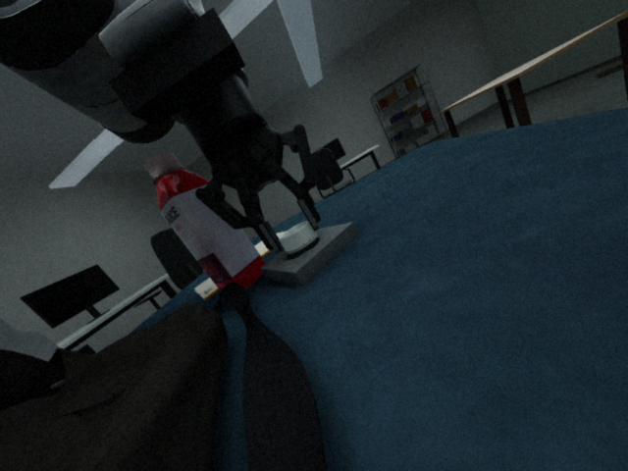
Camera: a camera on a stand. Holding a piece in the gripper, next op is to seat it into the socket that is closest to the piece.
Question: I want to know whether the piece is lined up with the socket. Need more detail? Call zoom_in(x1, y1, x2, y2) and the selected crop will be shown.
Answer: zoom_in(240, 200, 340, 300)
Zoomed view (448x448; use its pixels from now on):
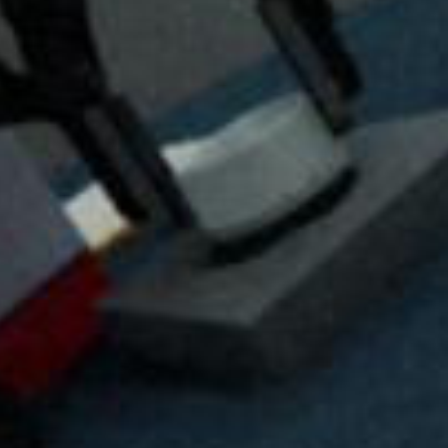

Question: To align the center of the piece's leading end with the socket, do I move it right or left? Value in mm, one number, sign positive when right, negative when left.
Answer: -2.0

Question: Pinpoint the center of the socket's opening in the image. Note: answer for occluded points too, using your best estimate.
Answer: (282, 214)

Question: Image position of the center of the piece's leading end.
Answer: (279, 195)

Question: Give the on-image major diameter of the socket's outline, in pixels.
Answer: 178 px

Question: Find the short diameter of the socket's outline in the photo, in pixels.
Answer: 46 px

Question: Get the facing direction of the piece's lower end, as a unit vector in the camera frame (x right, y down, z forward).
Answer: [0.51, 0.83, 0.23]

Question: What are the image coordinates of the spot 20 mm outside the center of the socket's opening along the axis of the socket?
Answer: (240, 147)

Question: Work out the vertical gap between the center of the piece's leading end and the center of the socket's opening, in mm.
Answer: 2.9 mm

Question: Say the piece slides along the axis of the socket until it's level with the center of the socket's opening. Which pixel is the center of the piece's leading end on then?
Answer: (285, 204)
